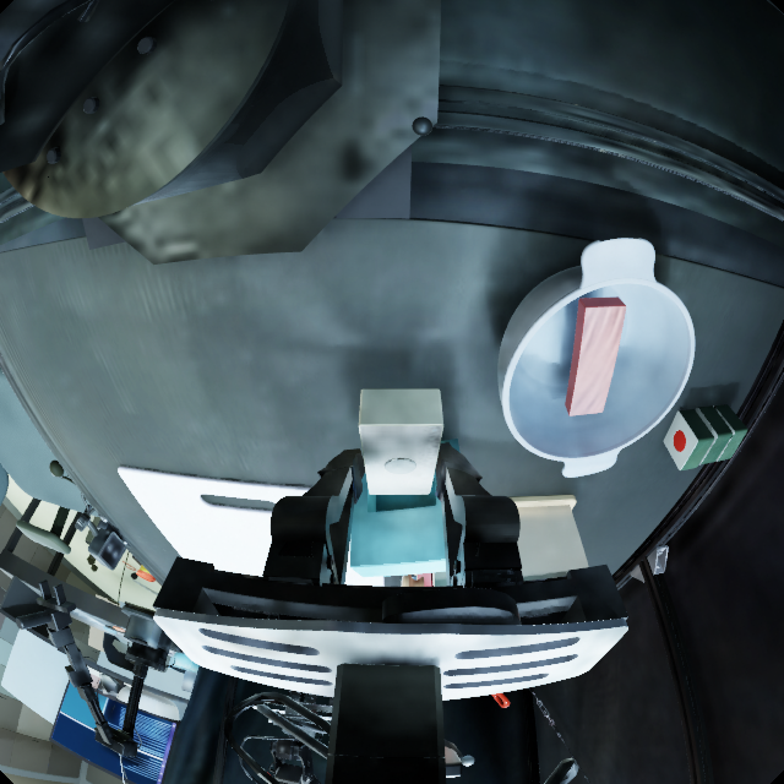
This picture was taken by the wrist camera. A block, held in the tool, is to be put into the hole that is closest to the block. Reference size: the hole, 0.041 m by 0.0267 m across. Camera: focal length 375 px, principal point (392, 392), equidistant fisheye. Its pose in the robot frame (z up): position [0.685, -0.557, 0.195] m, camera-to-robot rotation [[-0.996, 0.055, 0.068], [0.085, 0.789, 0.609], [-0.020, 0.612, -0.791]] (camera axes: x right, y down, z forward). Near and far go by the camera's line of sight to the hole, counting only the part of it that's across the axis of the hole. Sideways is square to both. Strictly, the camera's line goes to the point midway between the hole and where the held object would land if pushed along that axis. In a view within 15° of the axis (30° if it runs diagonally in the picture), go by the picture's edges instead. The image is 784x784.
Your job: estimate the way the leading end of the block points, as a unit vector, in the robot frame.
[0.09, 0.98, -0.20]
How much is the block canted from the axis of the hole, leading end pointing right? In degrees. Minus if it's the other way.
-11.4
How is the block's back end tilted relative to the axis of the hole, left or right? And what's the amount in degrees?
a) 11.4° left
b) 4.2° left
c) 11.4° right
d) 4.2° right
c
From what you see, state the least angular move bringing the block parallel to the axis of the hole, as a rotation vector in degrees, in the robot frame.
[0, 2, 12]
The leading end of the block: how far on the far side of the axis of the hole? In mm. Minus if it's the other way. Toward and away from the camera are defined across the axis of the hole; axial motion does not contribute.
3
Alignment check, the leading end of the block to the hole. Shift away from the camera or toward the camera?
Toward
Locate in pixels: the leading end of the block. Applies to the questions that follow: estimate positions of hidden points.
(399, 479)
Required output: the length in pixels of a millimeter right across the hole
1.7
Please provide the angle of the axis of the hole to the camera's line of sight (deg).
27.7°
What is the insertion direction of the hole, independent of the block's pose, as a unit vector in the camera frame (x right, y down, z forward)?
[0.21, 0.64, 0.74]
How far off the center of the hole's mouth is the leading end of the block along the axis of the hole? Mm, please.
7 mm
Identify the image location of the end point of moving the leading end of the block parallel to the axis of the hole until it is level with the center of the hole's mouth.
(401, 484)
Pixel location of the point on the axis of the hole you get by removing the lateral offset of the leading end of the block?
(398, 484)
